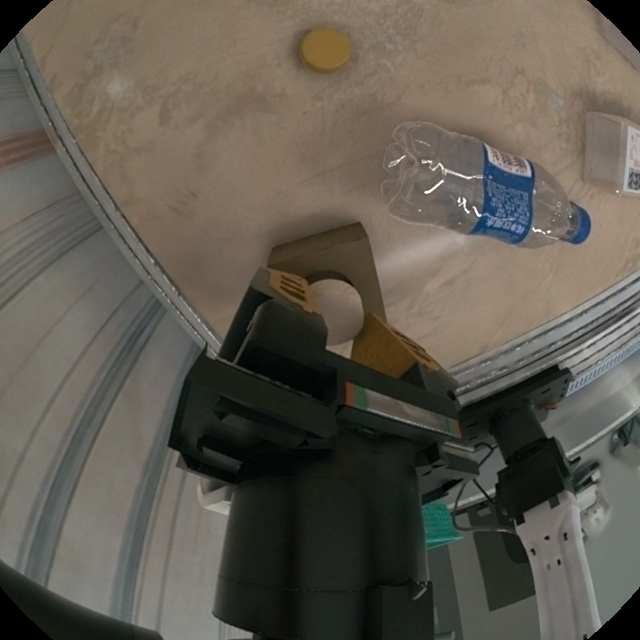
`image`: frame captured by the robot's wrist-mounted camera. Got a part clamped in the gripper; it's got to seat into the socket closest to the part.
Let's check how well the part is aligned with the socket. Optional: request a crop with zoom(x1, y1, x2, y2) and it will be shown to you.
zoom(270, 230, 390, 350)
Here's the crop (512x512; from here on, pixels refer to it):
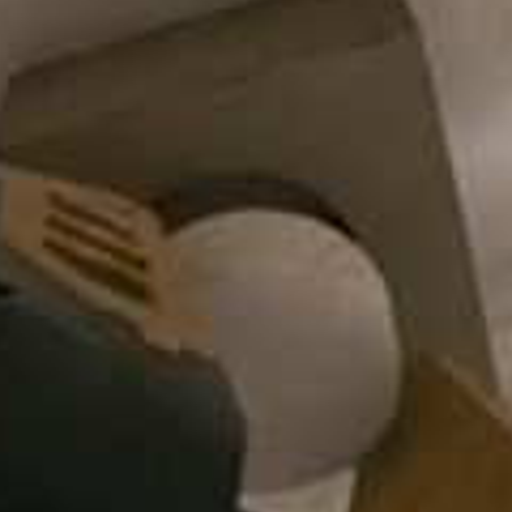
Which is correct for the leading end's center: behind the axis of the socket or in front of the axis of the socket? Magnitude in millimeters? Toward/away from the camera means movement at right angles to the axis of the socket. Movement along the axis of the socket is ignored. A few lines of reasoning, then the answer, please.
Leading end at [254, 330], socket at [238, 281]
Gap along the axis ≈ 19.6 mm
Pushed straight in, it lands at [247, 254]
Its miss has a component of 26.0 px toward the viewer
Scale that way ≈ 5.84 px/mm
Offset = 26.0 / 5.84 = 4.5 mm
Answer: In front, 4.5 mm
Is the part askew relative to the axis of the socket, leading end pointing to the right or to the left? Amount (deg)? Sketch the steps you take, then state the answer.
Leading end at [254, 330]
10 mm back along its center line: [258, 374]
If it were straight, that would be at [259, 375]
The difference has a component of 1.2 px to the left
At about 7.99 px/mm, that's 1.2 / 7.99 = 0.2 mm
Its tail end leans asin(0.2 / 10) = 1° that way, so its leading end points to the right
Answer: Right, 1°
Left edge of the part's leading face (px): [119, 341]
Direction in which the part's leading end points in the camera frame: [-0.01, -0.59, 0.81]
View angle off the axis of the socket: 32°
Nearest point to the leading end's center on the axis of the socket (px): [245, 358]
